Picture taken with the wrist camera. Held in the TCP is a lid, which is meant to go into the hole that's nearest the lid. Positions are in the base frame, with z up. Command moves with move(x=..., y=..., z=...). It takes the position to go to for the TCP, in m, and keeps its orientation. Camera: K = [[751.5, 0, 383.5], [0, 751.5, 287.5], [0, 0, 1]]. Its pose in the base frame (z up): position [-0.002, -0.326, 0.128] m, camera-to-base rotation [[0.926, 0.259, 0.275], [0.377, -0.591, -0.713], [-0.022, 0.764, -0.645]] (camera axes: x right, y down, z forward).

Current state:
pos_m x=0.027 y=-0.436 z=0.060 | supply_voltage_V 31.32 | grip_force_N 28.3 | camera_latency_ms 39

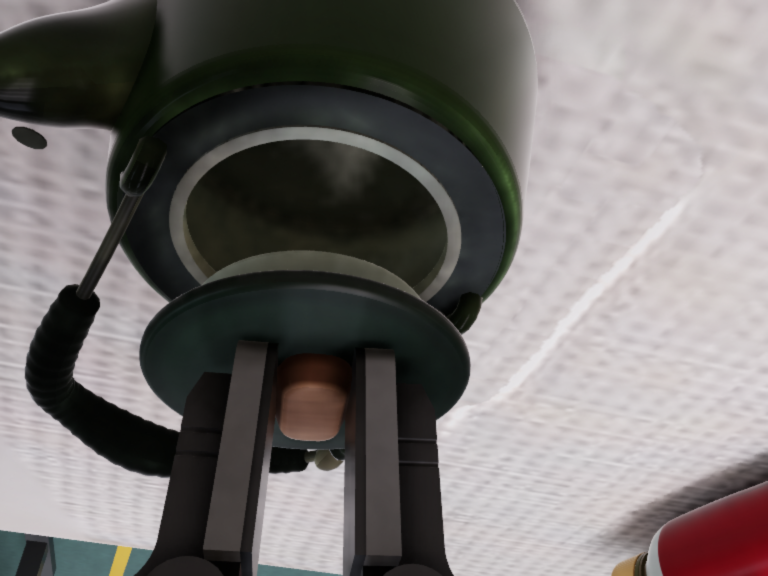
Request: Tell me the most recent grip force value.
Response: 28.3 N
